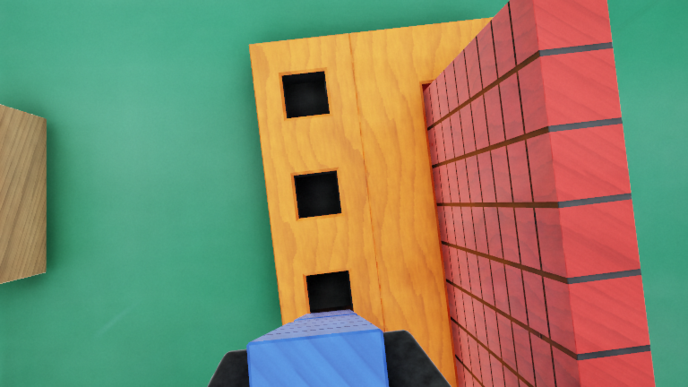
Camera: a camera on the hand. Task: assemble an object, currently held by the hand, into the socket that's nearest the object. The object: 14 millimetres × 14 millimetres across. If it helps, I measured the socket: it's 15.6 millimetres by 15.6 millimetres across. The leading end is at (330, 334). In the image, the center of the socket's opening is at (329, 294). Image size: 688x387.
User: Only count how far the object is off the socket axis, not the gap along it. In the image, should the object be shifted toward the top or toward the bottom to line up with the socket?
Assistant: Toward the top

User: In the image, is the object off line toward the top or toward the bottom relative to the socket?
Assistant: Toward the bottom

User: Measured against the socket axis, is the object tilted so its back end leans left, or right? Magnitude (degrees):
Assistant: 1 deg left

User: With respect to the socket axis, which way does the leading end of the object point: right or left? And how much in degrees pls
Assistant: 1 deg right

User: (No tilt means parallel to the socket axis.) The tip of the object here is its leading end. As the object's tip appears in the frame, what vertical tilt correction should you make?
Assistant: Tip tilted up

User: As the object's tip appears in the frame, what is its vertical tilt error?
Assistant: Tip tilted down

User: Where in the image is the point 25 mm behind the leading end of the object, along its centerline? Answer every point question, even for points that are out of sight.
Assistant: (329, 339)

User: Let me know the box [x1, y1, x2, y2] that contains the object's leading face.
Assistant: [305, 309, 355, 360]

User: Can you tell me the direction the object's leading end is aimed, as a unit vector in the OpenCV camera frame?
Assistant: [-0.01, 0.16, 0.99]

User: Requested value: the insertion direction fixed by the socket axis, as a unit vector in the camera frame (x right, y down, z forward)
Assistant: [-0.04, 0.02, 1.00]

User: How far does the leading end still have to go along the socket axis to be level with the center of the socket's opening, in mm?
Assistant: Hard to tell when looking along the axis: probably 19 to 45 mm. A look from the side would settle it.

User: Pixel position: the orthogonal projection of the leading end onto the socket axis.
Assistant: (331, 309)

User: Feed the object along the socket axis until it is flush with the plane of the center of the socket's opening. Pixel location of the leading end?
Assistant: (328, 316)
